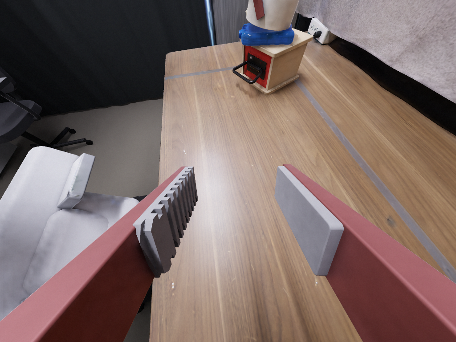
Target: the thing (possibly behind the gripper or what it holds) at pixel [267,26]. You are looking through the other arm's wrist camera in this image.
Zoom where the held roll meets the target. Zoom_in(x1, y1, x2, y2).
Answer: zoom_in(220, 0, 320, 100)
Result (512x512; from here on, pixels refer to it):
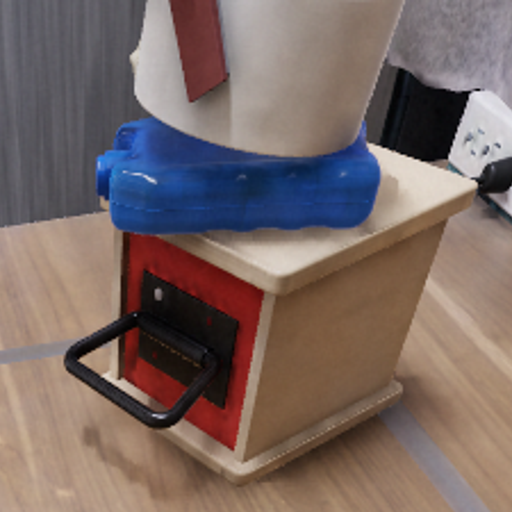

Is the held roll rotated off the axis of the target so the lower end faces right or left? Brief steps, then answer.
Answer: Lower end at (243, 108)
30 mm back along its center line: (265, 18)
If it were straight, that would be at (256, 17)
The difference has a component of 9.6 px right
At about 2.15 px/mm, that's 9.6 / 2.15 = 4.5 mm
Its tail end leans asin(4.5 / 30) = 9° that way, so its lower end points left
So: Left
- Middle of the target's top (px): (242, 137)
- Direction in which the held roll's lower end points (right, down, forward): [-0.10, 0.46, 0.88]
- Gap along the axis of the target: 9.3 mm
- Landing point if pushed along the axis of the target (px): (240, 133)
